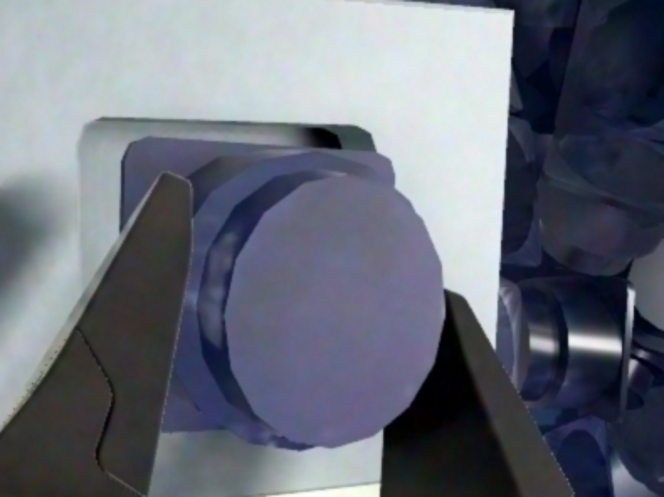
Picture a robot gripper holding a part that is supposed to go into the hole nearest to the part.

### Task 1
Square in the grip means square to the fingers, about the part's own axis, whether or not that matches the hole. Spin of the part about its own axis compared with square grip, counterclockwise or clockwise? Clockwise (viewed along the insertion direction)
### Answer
counterclockwise
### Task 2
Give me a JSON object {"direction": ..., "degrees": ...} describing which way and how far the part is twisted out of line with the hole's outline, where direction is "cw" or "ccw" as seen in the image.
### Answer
{"direction": "cw", "degrees": 2}
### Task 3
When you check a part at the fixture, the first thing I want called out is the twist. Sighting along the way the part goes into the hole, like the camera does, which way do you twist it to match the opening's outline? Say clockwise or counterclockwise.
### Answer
counterclockwise
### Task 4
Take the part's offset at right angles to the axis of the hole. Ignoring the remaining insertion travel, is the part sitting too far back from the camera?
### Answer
Yes.
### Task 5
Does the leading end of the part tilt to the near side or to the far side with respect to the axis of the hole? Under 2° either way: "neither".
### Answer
neither
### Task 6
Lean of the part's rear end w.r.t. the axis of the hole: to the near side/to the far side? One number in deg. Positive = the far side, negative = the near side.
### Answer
+1
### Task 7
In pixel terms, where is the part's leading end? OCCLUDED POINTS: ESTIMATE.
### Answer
(256, 287)
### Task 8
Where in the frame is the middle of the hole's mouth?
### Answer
(234, 278)
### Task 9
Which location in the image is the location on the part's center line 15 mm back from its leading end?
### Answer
(295, 300)
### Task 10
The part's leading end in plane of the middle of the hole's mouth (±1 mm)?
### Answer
no
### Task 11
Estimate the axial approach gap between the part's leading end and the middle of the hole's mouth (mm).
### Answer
5.0
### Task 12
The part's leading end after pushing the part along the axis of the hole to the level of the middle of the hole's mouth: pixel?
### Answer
(245, 284)
